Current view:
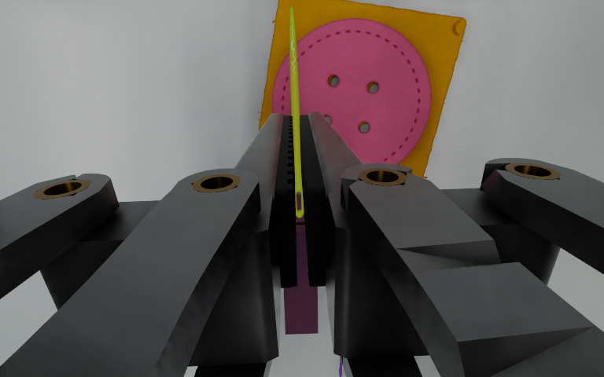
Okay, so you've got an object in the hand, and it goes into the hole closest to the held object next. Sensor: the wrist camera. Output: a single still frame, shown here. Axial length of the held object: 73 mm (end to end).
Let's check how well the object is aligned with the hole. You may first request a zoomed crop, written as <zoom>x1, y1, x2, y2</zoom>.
<zoom>230, 130, 370, 270</zoom>
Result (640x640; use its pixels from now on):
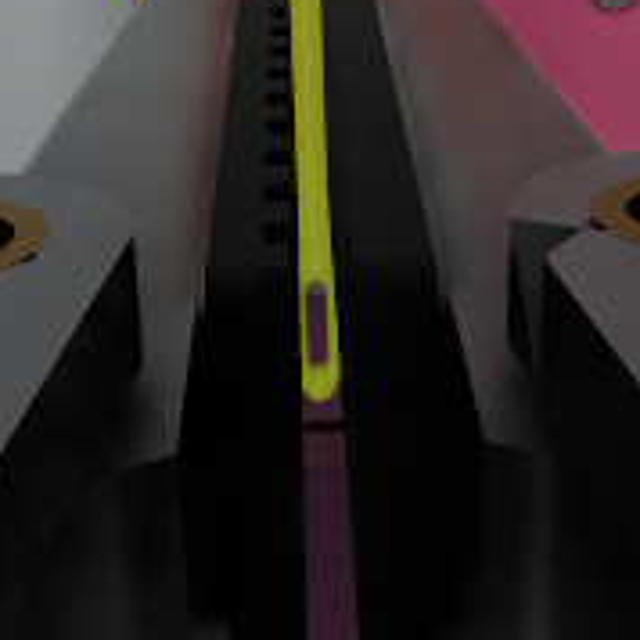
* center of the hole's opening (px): (329, 426)
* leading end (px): (319, 398)
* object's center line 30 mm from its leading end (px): (307, 72)
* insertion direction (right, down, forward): [0.02, 0.97, 0.22]
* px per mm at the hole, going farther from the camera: 3.6
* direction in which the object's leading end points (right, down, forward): [0.03, 0.88, 0.48]
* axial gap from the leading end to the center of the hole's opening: 4.7 mm
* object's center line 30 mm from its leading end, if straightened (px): (310, 49)
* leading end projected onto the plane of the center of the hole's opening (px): (320, 450)

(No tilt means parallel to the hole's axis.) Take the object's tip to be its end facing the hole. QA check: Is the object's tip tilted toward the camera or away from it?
The tip is tilted 15.7° away from the camera.

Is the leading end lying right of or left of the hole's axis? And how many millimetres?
left, 0.8 mm

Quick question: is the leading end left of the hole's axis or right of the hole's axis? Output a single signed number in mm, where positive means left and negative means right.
0.8

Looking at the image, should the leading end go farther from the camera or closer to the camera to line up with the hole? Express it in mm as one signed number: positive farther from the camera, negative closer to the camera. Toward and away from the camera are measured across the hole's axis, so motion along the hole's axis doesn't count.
6.3

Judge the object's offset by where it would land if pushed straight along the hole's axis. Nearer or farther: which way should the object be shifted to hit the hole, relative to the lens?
Farther
